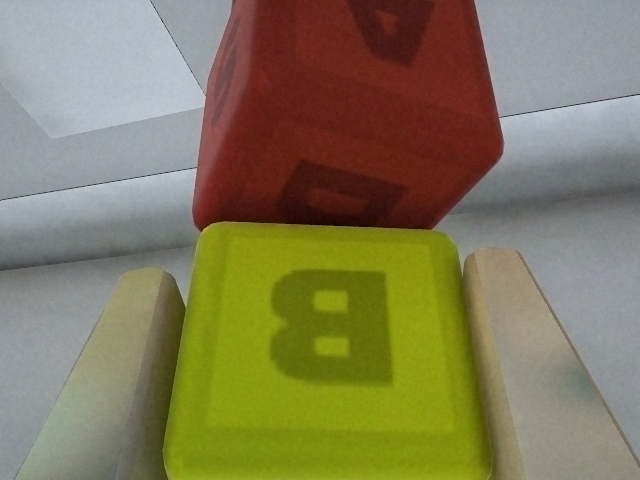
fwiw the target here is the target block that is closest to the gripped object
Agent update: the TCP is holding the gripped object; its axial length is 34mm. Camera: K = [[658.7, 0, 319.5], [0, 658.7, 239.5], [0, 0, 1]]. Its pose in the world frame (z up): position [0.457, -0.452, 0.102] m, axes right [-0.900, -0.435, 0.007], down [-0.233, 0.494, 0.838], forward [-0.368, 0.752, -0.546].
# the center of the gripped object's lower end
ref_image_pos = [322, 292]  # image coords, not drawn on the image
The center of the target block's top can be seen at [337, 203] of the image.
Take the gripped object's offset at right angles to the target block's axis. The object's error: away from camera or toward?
Away from the camera.
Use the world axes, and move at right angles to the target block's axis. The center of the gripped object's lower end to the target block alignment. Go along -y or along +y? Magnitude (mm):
14.6 mm -y
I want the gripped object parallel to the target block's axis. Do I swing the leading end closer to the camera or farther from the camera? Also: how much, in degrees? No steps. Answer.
8° closer
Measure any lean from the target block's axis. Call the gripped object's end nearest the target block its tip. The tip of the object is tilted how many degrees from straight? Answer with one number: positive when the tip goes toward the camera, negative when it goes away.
-8°
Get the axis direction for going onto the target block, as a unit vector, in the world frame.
[0.00, 0.00, -1.00]
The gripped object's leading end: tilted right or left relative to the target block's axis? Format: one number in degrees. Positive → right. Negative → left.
0
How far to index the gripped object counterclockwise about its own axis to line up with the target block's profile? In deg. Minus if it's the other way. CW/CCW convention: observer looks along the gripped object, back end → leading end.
-19
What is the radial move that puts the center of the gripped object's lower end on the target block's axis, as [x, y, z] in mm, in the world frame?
[4.7, -14.6, 0.0]
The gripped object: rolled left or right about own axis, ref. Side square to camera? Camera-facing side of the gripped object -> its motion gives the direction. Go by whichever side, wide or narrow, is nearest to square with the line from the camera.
Right
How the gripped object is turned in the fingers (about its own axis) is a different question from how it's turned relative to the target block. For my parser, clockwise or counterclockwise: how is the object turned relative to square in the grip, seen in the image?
clockwise
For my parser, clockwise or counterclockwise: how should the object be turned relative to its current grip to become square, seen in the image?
counterclockwise
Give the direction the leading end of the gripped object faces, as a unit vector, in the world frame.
[-0.07, 0.11, -0.99]
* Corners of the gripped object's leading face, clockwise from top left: [203, 212], [453, 222], [413, 352], [218, 346]
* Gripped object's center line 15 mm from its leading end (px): [321, 381]
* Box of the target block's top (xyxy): [193, 88, 508, 279]
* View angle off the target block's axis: 54°
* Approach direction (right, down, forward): [-0.01, -0.84, 0.55]
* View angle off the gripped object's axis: 54°
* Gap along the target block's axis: 5.4 mm
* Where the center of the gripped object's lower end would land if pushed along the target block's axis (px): [321, 261]
